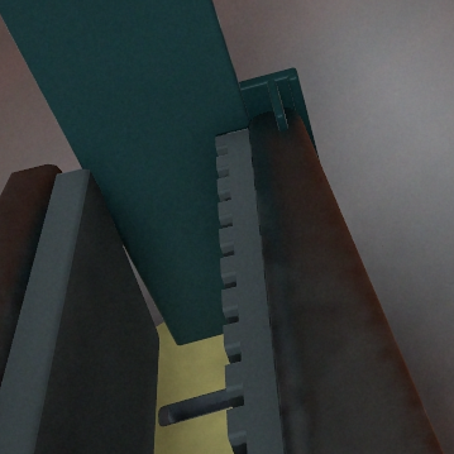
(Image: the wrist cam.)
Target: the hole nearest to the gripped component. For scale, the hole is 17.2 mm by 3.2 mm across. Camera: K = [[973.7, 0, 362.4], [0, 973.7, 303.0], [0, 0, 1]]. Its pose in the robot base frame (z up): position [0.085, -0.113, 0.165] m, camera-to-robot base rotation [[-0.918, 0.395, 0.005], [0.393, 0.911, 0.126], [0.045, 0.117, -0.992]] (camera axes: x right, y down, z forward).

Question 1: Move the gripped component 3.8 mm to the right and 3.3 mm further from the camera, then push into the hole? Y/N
No. That move goes the wrong way. Swing the gripped component's tail end 14° further from the camera, pivoting on its leading end. Shift the gripped component 3.8 mm to the left and 3.3 mm further from the camera. Then push it straight in.

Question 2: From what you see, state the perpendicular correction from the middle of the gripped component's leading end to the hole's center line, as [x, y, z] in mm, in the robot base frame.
[4.0, -2.0, -2.3]

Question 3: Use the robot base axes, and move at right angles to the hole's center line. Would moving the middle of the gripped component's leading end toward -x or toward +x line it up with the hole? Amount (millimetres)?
4.0 mm +x

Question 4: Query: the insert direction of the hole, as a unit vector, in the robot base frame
[0.12, 0.84, -0.53]

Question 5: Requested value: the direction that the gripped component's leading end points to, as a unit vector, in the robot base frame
[0.11, 0.69, -0.72]

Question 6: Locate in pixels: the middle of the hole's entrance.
(235, 395)

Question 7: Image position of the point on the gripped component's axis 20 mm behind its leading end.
(193, 207)

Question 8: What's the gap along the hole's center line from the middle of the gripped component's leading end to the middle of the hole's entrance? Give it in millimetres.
12.5 mm

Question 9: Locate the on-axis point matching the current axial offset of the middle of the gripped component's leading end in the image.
(205, 320)

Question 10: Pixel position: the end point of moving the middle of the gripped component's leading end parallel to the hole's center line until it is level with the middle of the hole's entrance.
(271, 401)

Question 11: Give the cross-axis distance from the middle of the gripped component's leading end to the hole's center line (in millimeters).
5.0
